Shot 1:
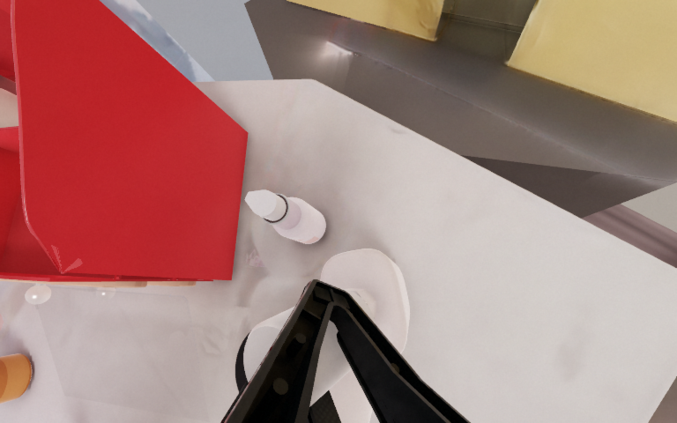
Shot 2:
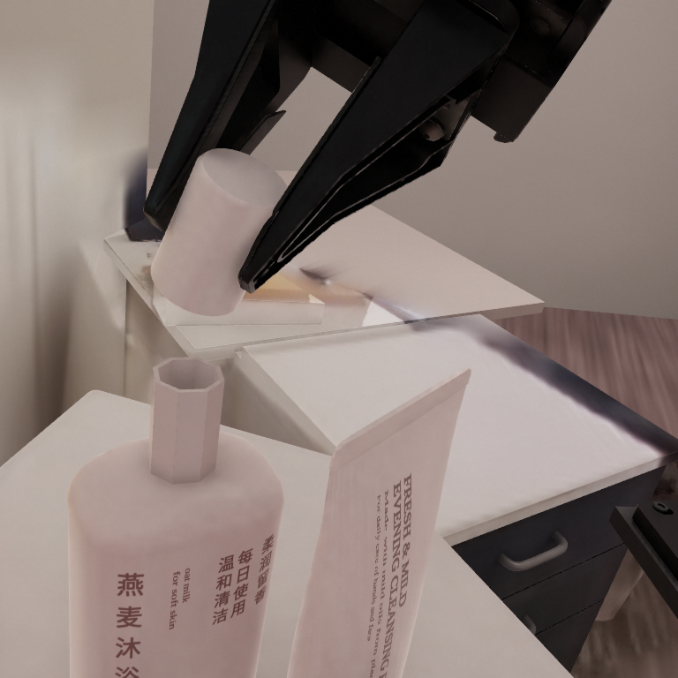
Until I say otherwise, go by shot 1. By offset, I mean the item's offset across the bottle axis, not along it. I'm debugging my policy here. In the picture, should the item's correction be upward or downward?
Upward
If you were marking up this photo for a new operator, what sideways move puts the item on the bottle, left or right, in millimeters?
Left, 5 mm
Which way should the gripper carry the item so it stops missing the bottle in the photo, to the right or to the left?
It should carry it to the left.
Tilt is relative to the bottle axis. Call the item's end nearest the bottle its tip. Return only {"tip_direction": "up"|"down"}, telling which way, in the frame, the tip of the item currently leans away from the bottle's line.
{"tip_direction": "up"}
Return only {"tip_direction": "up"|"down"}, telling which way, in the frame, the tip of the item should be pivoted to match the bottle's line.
{"tip_direction": "down"}
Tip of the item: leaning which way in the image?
Right
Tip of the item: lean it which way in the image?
Left
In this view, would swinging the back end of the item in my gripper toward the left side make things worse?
Yes
